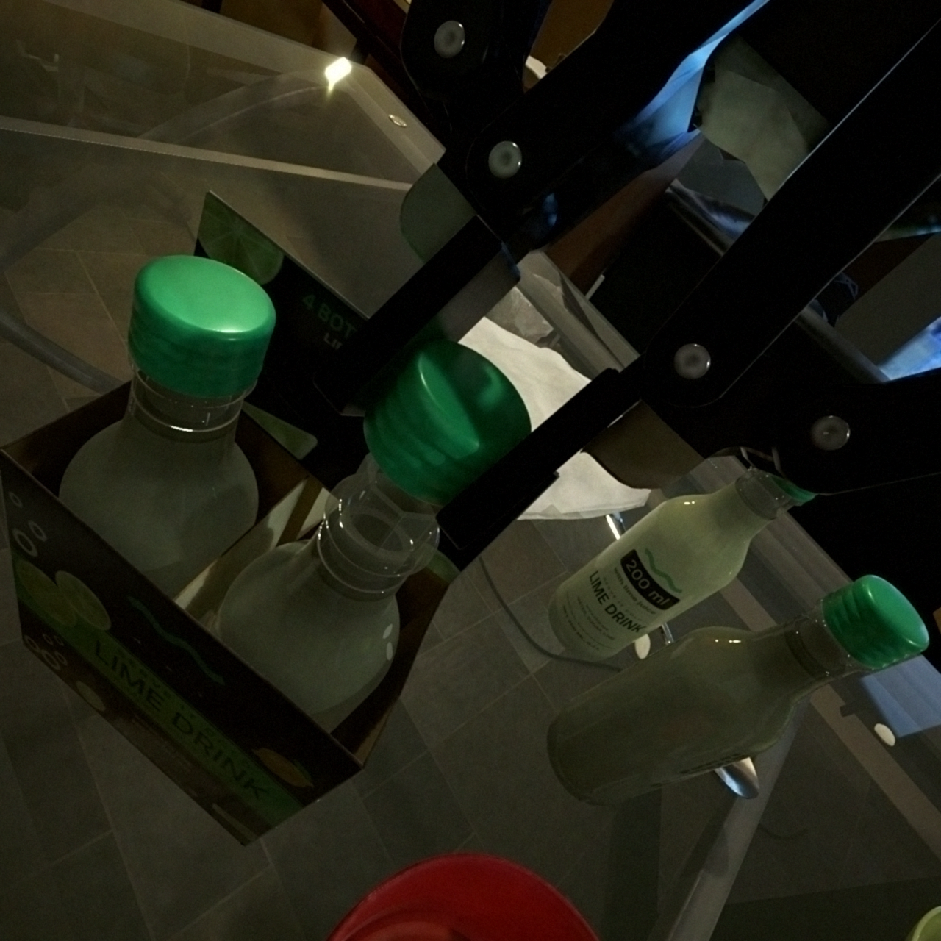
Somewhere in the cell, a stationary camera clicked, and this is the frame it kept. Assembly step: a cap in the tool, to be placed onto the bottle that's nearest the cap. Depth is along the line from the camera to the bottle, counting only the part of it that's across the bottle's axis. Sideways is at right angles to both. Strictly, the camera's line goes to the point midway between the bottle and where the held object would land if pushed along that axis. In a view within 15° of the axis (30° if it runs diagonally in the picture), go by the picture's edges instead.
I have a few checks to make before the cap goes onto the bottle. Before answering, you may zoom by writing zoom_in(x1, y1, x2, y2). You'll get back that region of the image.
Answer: zoom_in(300, 340, 510, 550)
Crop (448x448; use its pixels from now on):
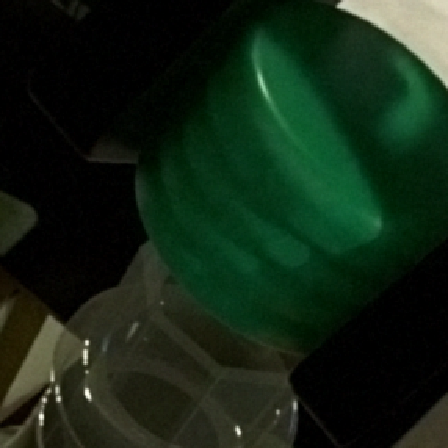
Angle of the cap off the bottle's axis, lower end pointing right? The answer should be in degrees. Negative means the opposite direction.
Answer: -7
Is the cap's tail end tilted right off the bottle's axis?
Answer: yes
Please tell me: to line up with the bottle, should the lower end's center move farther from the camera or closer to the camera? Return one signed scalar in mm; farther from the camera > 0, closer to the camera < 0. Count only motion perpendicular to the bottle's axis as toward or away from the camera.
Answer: +0.6
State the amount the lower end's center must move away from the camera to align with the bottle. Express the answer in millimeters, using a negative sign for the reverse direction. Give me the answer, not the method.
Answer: +0.6
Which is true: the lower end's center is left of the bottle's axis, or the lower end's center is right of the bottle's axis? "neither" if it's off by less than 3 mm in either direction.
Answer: neither
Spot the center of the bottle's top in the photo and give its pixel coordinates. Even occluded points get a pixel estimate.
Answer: [243, 296]
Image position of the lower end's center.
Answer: [264, 234]
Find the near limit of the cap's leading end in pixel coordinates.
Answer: [206, 320]
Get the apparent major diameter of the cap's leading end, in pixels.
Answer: 299 px
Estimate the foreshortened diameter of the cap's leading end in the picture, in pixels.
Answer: 186 px
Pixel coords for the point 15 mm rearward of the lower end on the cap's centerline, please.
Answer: [364, 126]
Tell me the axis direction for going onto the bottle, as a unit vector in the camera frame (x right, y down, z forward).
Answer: [-0.47, 0.60, 0.64]
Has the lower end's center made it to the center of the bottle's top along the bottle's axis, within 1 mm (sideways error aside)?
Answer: no
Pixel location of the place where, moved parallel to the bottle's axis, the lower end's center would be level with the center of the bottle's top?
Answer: [226, 291]
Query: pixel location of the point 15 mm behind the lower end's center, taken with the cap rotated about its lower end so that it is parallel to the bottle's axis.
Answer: [344, 116]
